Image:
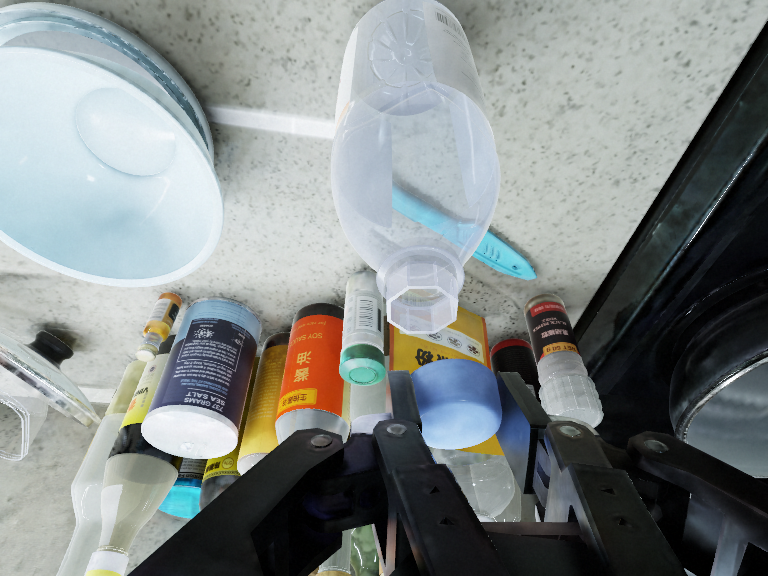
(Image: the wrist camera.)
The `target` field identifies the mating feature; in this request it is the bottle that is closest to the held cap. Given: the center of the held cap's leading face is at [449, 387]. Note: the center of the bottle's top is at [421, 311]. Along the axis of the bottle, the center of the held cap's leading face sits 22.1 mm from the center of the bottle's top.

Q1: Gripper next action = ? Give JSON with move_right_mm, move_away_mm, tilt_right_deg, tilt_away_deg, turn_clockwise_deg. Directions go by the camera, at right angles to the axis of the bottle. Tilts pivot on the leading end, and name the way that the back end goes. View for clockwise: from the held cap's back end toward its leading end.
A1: {"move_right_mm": -7.4, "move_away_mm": -15.8, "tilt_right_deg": -2, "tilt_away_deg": 2, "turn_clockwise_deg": 0}

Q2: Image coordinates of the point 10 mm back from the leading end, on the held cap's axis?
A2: [453, 412]

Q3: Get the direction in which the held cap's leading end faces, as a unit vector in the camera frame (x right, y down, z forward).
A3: [-0.02, -0.68, 0.73]

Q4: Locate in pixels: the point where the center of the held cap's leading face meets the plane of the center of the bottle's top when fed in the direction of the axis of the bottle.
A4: [444, 337]
